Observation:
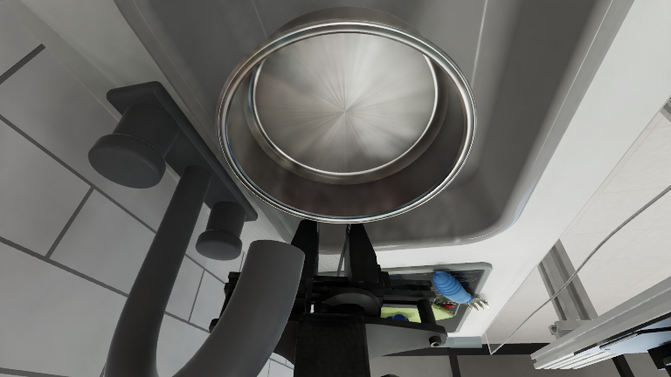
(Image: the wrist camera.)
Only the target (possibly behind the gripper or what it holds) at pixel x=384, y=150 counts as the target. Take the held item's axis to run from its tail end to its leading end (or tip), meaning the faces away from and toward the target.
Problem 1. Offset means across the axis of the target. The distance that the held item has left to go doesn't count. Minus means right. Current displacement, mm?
18.1 mm
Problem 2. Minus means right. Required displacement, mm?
-18.1 mm
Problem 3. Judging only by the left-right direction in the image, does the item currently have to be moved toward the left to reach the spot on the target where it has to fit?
No
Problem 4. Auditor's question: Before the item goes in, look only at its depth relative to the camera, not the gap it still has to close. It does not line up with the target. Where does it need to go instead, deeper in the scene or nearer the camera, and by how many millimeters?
Deeper in the scene, 31.0 mm
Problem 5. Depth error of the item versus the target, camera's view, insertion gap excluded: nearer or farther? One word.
nearer
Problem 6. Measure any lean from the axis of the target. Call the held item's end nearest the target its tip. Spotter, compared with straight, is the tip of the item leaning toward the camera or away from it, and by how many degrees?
Away from the camera, 2.9°
